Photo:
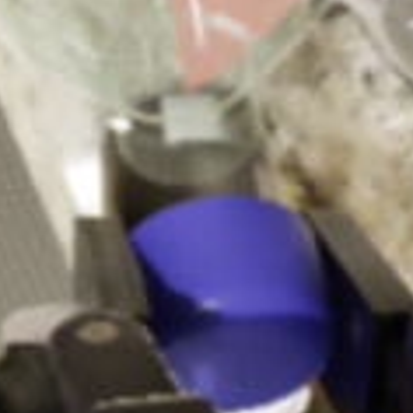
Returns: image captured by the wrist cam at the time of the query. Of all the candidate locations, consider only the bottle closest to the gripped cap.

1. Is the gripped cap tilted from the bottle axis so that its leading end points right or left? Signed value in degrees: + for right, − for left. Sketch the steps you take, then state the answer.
Leading end at (212, 261)
20 mm back along its center line: (232, 369)
If it were straight, that would be at (228, 365)
The difference has a component of 3.4 px right
At about 7.12 px/mm, that's 3.4 / 7.12 = 0.5 mm
Its tail end leans asin(0.5 / 20) = 1° that way, so its leading end points left
Answer: -1

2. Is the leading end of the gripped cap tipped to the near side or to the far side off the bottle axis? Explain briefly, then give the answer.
If it were straight, the gripped cap would be seen about 49° from end-on
It's seen about 52° from end-on
Its tail end leans 52 - 49 = 3° to the far side, so its leading end points to the near side
Answer: near side

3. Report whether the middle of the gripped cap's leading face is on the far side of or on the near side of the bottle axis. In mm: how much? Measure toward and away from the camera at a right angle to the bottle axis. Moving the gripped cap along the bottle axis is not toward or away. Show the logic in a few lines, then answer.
Leading end at (212, 261), bottle at (189, 134)
Gap along the axis ≈ 32.3 mm
Pushed straight on, it lands at (191, 125)
Its miss has a component of 8.9 px to the near side
Scale that way ≈ 4.24 px/mm
Offset = 8.9 / 4.24 = 2.1 mm
Answer: 2.1 mm to the near side

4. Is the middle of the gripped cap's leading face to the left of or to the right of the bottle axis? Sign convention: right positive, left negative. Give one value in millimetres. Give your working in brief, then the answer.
Leading end at (212, 261), bottle at (189, 134)
Gap along the axis ≈ 32.3 mm
Pushed straight on, it lands at (191, 125)
Its miss has a component of 3.2 px right
Scale that way ≈ 5.76 px/mm
Offset = 3.2 / 5.76 = 0.6 mm
Answer: +0.6
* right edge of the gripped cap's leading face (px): (315, 244)
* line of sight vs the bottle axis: 42°
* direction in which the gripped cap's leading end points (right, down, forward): [-0.02, -0.76, 0.64]
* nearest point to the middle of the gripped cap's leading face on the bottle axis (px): (210, 270)
